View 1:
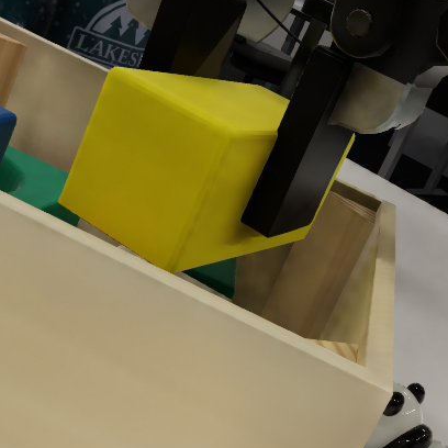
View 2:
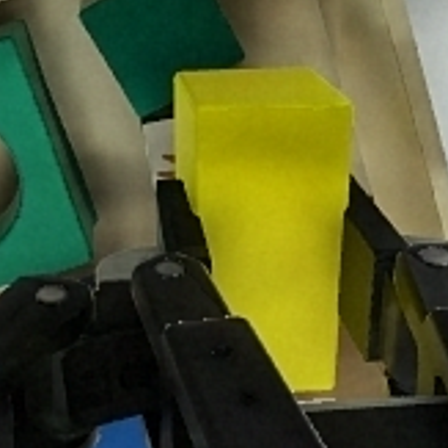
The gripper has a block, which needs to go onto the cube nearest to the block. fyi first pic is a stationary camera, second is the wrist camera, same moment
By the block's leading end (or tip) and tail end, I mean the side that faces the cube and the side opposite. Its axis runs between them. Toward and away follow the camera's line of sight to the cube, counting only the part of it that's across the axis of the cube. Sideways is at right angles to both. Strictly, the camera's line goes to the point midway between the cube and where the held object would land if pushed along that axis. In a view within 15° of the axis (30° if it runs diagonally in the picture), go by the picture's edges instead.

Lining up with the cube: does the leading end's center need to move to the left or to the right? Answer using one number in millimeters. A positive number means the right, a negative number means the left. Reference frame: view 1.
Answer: -2.4
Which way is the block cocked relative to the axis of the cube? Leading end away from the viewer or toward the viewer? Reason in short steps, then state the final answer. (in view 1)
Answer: Leading end at (193, 223)
20 mm back along its center line: (228, 138)
If it were straight, that would be at (230, 139)
The difference has a component of 0.6 px toward the viewer
At about 0.9 px/mm, that's 0.6 / 0.9 = 0.7 mm
Its tail end leans asin(0.7 / 20) = 2° that way, so its leading end points away from the viewer
Answer: Away
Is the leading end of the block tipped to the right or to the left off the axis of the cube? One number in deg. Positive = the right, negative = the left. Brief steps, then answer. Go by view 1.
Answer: Leading end at (193, 223)
20 mm back along its center line: (228, 138)
If it were straight, that would be at (230, 139)
The difference has a component of 2.0 px to the left
At about 4.82 px/mm, that's 2.0 / 4.82 = 0.4 mm
Its tail end leans asin(0.4 / 20) = 1° that way, so its leading end points to the right
Answer: +1
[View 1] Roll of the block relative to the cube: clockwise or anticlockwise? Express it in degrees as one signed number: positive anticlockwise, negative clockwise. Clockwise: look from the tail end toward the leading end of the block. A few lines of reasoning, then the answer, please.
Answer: Across its leading end, its midline runs from (142, 192) to (247, 256)
Matched to the cube, that would run from (137, 193) to (252, 254)
So it's rolled about 9° clockwise
Answer: -9
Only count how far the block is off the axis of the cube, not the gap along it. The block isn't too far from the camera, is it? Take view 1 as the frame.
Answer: No, it isn't.
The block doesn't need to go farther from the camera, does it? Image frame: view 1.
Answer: Yes, it does.
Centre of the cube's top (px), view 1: (155, 283)
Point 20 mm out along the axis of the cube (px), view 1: (189, 204)
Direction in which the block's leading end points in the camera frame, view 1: [-0.38, 0.87, 0.31]
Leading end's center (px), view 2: (240, 201)
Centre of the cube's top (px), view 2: (214, 171)
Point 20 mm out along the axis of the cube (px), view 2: (227, 200)
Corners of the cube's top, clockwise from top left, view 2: (140, 122), (269, 97), (286, 218), (163, 242)
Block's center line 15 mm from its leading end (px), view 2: (252, 229)
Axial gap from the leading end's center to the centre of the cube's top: 17.2 mm
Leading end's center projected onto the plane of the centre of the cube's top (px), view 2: (228, 176)
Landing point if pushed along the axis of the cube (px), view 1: (163, 291)
